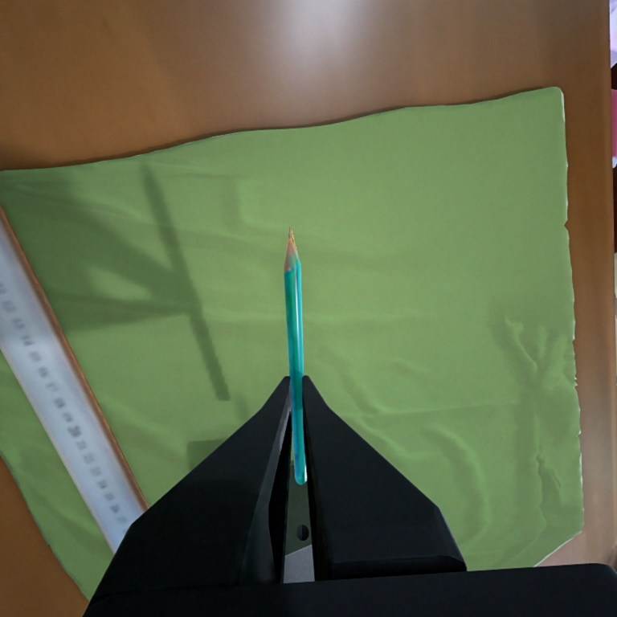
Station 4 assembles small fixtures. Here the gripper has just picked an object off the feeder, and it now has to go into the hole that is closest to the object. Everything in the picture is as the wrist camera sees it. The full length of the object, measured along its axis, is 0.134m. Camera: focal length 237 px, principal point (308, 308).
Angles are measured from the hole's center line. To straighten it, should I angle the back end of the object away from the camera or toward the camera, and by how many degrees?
Away from the camera, 13 degrees
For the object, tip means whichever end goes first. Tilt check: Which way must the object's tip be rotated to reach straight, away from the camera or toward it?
The tip must be rotated 13° toward the camera.
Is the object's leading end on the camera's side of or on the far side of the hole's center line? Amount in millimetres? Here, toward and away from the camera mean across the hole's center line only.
1.8 mm to the far side
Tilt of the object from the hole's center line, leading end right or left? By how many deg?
1 degree right
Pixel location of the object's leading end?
(300, 478)
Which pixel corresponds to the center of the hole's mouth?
(302, 532)
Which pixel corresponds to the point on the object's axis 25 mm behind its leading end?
(299, 446)
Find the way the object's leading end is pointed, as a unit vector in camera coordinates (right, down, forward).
[0.02, 0.93, 0.36]
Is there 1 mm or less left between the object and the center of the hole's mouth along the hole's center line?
no
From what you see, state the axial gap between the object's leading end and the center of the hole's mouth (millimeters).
32.7
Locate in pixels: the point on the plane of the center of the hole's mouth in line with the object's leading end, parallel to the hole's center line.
(302, 529)
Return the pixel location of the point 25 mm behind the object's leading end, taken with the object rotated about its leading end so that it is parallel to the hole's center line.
(299, 437)
